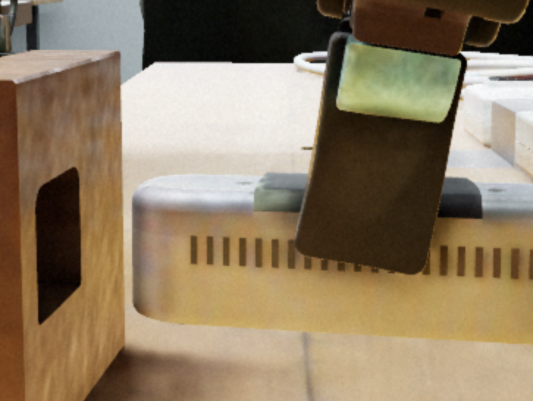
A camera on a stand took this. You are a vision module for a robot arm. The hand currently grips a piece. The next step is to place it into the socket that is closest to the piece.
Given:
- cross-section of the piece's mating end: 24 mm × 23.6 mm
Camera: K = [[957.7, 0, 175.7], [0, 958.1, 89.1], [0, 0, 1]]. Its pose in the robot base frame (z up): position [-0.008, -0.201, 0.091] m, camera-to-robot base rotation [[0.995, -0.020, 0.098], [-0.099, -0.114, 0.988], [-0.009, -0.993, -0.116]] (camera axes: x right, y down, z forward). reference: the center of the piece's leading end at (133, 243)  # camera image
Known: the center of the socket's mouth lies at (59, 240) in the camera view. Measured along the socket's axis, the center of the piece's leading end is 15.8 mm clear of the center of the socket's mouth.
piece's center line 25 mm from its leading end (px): (264, 249)
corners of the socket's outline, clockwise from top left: (34, 189), (79, 163), (81, 284), (38, 328)
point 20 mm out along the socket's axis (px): (158, 246)
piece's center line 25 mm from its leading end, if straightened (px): (264, 250)

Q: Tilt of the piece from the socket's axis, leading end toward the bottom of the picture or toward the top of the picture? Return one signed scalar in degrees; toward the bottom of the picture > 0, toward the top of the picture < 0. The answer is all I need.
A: 1

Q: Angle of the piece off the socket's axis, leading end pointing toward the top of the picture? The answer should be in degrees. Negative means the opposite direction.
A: -1

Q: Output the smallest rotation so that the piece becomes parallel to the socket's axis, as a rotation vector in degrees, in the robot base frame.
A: [0, 0, -1]

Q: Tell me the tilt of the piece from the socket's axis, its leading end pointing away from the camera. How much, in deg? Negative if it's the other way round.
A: -1

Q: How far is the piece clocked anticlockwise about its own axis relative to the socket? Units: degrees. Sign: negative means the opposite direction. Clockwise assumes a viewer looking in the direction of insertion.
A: -2

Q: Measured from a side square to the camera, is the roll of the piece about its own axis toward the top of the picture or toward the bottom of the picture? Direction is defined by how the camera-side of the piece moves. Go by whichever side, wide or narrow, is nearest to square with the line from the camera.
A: down

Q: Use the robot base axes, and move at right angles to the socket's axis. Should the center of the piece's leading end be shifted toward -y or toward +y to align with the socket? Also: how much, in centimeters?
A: 0.23 cm +y

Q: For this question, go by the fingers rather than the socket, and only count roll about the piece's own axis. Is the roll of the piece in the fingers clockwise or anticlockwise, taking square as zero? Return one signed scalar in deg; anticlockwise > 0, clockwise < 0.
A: -3

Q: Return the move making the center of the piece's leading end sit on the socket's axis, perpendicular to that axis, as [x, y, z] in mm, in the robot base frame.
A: [0.8, 2.3, -0.9]
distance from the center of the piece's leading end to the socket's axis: 0.26 cm
